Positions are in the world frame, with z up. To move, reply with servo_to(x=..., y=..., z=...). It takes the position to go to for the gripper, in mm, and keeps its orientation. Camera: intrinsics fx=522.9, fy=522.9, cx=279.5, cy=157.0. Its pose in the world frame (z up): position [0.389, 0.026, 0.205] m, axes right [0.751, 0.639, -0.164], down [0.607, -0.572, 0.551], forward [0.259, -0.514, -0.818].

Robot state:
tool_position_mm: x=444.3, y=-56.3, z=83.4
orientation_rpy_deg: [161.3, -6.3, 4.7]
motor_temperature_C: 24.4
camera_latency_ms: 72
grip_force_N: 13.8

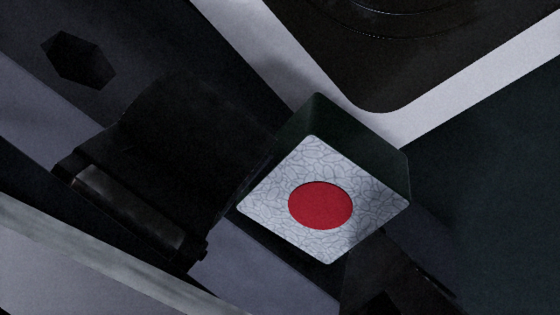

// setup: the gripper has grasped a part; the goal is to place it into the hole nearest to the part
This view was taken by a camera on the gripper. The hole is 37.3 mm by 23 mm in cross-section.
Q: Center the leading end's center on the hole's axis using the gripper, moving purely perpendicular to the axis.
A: servo_to(x=441.2, y=-56.3, z=78.9)
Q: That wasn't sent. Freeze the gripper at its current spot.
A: servo_to(x=444.3, y=-56.3, z=83.4)
